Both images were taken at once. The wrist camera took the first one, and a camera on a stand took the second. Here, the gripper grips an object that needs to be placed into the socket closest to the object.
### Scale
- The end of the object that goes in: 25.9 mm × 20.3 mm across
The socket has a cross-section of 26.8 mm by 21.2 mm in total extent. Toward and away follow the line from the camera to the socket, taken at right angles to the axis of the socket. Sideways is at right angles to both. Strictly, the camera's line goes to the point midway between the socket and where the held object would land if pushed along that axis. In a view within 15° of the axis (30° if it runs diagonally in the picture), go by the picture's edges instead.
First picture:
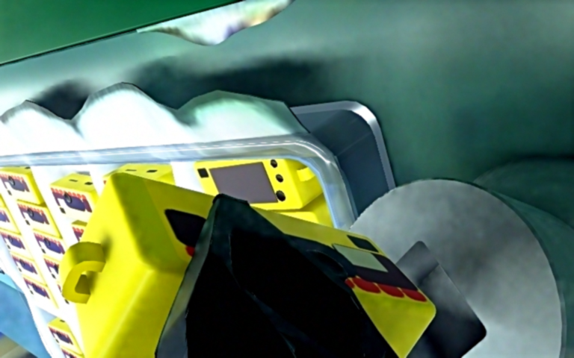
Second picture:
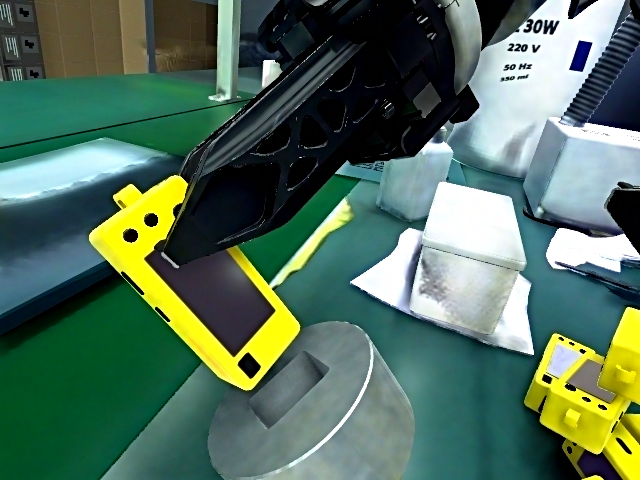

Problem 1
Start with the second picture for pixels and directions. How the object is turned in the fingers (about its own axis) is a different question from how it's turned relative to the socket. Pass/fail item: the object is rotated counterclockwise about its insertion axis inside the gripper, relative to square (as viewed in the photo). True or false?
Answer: True

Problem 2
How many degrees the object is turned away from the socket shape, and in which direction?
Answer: 12° counterclockwise

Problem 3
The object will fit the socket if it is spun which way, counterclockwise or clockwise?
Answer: clockwise

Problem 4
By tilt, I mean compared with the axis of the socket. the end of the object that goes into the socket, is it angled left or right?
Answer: right

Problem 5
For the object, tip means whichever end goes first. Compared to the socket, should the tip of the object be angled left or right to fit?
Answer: Left.

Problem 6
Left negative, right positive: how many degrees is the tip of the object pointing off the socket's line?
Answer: 3°
